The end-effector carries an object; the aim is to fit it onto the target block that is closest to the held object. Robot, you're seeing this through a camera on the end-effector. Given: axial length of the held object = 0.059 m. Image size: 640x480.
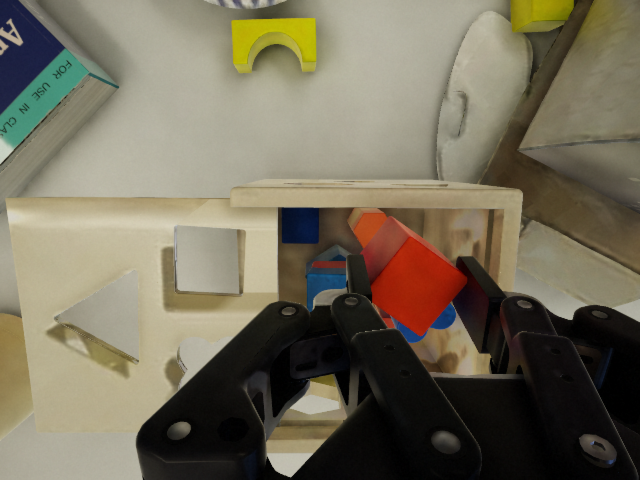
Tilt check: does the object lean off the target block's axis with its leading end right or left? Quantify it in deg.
Right, 3 degrees

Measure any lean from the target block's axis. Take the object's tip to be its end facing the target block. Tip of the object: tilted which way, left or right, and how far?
3° to the right

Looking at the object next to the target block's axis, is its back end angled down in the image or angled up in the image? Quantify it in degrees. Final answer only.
Down, 1 degree

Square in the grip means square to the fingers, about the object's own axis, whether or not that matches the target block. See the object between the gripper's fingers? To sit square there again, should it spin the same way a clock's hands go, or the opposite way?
It should spin the opposite way to a clock's hands, by 35°.
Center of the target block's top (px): [373, 230]
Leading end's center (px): [394, 253]
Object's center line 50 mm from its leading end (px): [413, 280]
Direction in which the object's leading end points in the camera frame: [0.03, -0.19, 0.98]

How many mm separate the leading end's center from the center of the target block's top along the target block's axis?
Hard to tell from nearly end-on: about 45 to 74 mm. A side view would help.
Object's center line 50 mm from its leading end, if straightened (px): [419, 279]
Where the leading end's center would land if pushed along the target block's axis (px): [375, 232]
